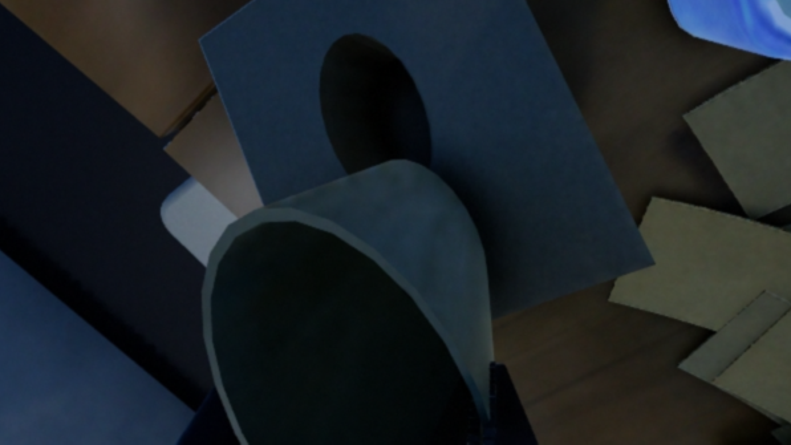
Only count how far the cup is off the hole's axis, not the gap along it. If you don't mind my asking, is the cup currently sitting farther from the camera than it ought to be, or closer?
closer
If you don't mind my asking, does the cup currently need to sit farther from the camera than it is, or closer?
farther
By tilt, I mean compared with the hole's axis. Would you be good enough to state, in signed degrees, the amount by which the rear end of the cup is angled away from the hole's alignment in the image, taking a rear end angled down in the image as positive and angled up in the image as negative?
+10°
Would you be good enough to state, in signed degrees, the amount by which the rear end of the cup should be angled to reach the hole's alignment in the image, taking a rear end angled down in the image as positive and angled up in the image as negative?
-10°
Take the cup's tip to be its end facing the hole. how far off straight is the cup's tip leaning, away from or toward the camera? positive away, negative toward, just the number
+9°
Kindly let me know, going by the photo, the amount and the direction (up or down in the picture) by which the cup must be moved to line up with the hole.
Up, 28.0 mm
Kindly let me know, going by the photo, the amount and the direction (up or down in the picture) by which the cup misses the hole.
Down, 28.0 mm
